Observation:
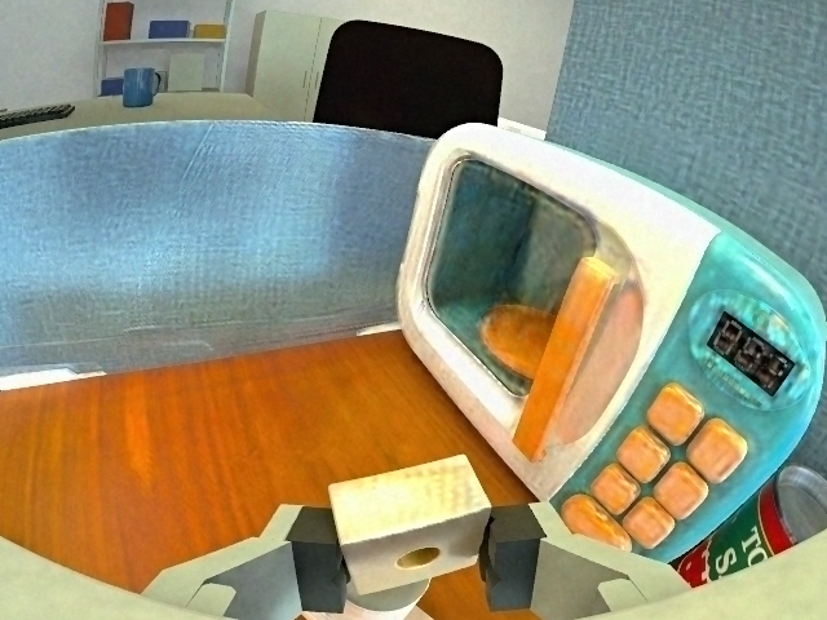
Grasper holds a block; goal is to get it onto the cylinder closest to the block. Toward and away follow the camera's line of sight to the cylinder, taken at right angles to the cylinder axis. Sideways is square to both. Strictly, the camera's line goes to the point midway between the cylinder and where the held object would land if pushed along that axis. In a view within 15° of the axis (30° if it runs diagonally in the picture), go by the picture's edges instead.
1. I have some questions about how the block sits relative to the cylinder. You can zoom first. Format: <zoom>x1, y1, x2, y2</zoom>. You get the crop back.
<zoom>310, 360, 570, 620</zoom>
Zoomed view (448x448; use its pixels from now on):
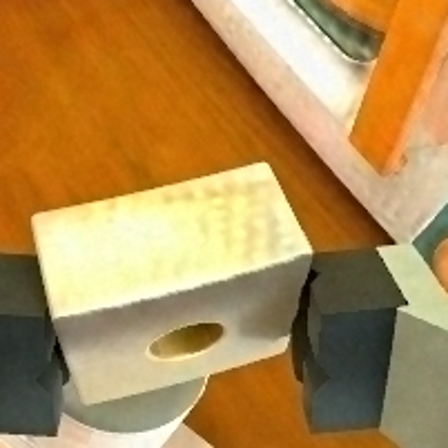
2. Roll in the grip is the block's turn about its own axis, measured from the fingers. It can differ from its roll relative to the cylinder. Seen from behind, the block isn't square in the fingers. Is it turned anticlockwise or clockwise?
anticlockwise
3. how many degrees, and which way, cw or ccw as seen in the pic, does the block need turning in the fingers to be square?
16° cw
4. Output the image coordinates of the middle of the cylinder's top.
(120, 350)
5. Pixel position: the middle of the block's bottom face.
(171, 339)
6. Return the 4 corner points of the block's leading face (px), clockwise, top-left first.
(60, 319), (251, 272), (287, 352), (82, 407)
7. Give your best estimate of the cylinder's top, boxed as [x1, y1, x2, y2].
[27, 273, 210, 435]
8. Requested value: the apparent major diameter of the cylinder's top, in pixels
185 px
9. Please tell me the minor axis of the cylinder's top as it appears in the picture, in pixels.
159 px
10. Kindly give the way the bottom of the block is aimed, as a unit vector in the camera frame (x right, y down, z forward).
[0.00, 0.85, 0.53]
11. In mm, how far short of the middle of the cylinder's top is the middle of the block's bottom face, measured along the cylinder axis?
12.5 mm
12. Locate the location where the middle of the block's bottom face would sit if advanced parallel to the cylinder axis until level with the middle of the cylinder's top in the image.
(155, 368)
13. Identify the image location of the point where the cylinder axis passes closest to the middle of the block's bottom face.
(133, 319)
